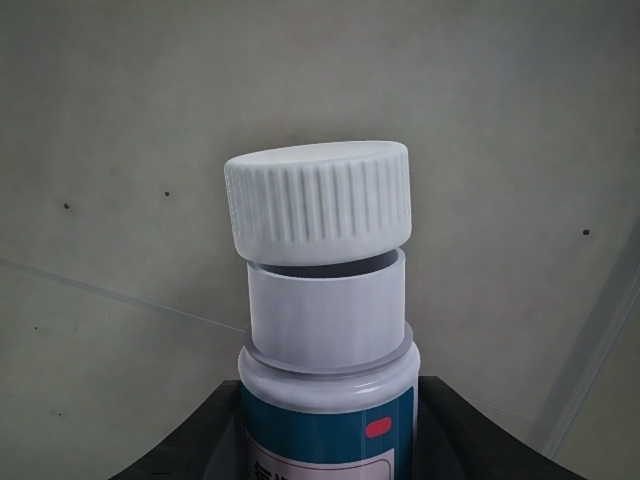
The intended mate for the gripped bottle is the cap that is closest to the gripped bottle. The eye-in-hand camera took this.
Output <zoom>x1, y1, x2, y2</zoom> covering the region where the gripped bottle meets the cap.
<zoom>150, 110, 520, 480</zoom>
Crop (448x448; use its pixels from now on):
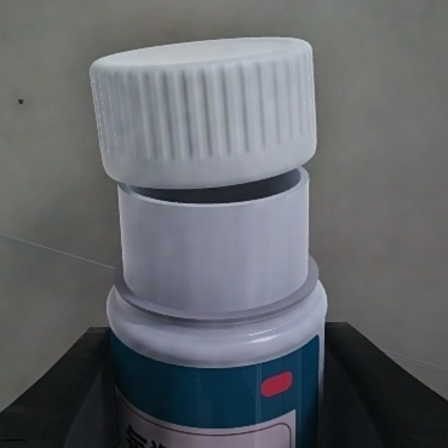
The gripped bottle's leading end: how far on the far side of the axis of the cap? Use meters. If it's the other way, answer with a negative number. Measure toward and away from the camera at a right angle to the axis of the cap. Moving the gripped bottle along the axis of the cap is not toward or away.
-0.005
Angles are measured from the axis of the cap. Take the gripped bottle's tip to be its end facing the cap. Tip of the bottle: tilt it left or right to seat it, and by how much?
Left by 4°
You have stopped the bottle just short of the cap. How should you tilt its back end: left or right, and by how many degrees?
Right, 4°
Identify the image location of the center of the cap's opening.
(209, 155)
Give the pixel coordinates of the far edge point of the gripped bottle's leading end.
(210, 152)
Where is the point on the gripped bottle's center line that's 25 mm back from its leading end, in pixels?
(216, 314)
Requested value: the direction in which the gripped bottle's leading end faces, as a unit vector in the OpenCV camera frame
[-0.03, -0.97, -0.25]
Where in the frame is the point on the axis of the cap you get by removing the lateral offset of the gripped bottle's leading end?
(210, 166)
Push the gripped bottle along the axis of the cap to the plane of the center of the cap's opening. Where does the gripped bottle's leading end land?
(211, 163)
